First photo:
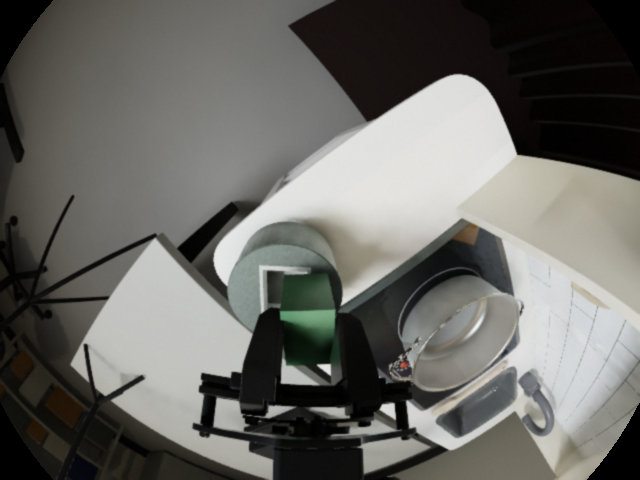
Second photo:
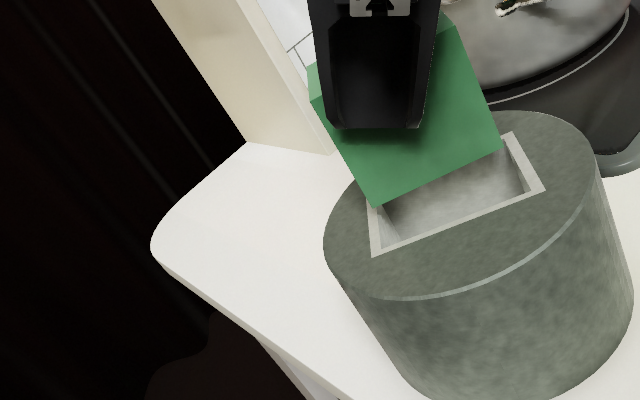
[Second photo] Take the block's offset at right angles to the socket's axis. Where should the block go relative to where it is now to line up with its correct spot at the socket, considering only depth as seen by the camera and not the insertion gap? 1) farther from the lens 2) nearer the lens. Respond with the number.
2

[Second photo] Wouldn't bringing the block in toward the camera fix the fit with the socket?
Yes

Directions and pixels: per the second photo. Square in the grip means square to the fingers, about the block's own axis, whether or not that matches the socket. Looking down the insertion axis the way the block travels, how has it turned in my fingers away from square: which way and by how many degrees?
Counterclockwise, 7 degrees

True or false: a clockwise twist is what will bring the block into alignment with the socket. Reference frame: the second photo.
True

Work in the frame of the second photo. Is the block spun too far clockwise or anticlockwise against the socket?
anticlockwise

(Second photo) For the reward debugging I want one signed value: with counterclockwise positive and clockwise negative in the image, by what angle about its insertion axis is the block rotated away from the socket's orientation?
4°
